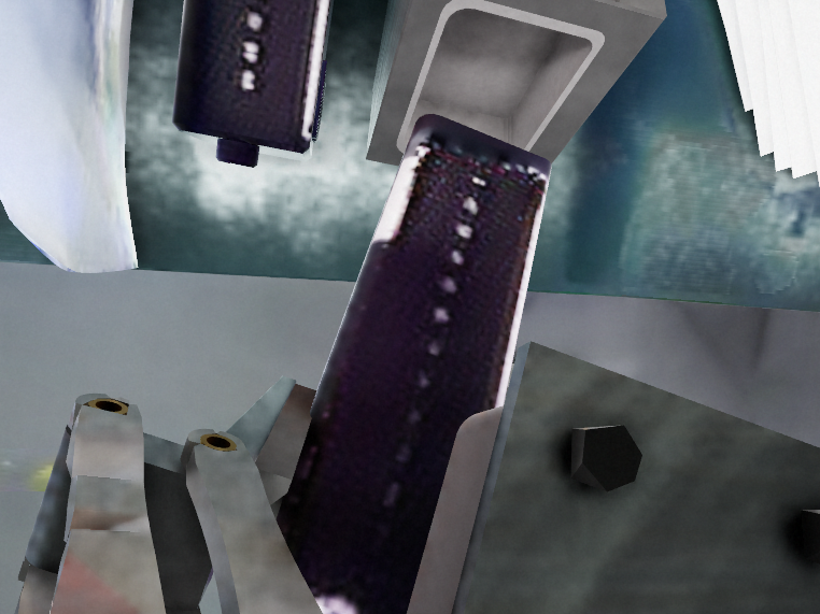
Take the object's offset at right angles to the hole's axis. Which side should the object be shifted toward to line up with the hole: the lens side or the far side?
the lens side
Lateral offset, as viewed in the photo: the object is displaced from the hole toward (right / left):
Left
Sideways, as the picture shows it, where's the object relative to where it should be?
Too far left
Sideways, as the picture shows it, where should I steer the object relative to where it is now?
Further right
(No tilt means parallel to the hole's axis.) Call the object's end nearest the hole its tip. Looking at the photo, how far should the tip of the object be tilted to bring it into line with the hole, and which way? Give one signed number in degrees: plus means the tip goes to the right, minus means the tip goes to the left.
-11°
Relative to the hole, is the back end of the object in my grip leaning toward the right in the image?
No
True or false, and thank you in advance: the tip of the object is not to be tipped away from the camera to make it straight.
True
